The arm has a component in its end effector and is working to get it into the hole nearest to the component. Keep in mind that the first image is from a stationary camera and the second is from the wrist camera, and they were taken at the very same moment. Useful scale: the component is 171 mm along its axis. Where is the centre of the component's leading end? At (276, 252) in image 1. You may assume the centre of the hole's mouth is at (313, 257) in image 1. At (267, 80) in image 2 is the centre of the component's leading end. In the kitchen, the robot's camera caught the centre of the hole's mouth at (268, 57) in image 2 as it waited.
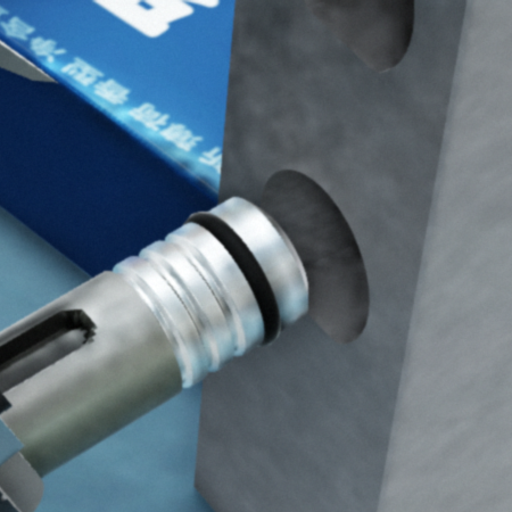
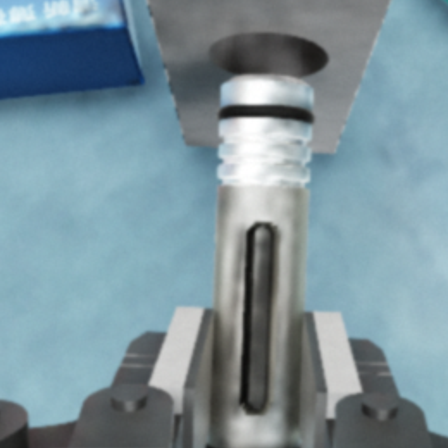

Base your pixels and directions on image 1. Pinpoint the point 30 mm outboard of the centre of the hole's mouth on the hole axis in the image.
(112, 344)

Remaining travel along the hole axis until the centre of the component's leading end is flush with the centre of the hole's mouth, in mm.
6 mm

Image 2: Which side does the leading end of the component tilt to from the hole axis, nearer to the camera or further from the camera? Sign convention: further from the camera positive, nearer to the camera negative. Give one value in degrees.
-10.6

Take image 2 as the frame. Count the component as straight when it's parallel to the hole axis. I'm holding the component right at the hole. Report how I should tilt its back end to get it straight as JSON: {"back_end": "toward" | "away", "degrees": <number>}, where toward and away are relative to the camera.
{"back_end": "toward", "degrees": 10.6}

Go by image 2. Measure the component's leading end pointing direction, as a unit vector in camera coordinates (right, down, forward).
[0.04, -1.00, 0.02]

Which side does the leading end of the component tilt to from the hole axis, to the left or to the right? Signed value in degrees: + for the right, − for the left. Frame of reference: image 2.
-0.7

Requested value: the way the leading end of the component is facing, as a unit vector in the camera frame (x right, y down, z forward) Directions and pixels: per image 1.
[0.78, -0.50, 0.38]

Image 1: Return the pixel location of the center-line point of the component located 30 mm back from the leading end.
(73, 373)

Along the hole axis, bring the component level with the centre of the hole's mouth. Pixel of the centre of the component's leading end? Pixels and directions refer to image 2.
(269, 49)

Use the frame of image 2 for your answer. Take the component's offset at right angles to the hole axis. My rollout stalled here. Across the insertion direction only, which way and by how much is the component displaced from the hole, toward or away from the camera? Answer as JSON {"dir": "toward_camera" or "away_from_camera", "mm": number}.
{"dir": "toward_camera", "mm": 4}

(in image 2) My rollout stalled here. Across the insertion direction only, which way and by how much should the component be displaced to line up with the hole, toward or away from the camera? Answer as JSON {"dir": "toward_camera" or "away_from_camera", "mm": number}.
{"dir": "away_from_camera", "mm": 4}

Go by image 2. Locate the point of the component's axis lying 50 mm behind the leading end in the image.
(257, 346)

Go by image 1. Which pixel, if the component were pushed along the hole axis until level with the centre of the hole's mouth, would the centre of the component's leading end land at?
(316, 235)

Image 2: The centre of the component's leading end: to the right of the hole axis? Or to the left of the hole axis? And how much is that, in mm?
0 mm

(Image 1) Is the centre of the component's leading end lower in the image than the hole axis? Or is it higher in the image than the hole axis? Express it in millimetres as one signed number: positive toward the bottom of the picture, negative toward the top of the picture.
-2

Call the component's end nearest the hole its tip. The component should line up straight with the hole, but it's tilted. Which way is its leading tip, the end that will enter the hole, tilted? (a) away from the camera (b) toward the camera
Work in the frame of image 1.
b

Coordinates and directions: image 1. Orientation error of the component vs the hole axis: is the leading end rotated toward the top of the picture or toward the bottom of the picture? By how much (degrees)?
up, 7.2°

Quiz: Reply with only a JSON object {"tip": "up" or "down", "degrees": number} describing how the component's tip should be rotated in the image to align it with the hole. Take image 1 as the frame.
{"tip": "down", "degrees": 7.2}
